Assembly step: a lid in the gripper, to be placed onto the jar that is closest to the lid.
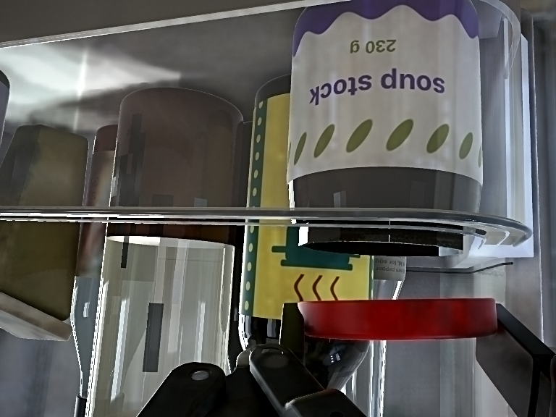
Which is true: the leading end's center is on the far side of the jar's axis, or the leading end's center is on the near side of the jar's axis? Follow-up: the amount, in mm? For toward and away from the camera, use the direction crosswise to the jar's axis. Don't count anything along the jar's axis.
Can't tell exactly from this view: probably between 15 mm to the near side and 2 mm to the far side. I'd look again from closer, or from another side.
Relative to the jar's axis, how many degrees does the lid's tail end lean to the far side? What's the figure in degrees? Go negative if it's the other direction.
-1.0
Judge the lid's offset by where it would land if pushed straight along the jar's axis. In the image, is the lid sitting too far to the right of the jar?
Yes
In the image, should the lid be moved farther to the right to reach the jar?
No
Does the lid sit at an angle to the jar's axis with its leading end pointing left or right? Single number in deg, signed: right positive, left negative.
-5.4
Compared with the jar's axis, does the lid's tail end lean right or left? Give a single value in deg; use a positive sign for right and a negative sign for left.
5.4
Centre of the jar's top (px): [379, 250]
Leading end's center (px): [391, 299]
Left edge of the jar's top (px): [300, 246]
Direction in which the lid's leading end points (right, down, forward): [-0.02, -0.98, 0.20]
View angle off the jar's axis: 85.0°
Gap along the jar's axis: 17 mm
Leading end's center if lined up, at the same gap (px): [377, 298]
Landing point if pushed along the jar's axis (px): [392, 250]
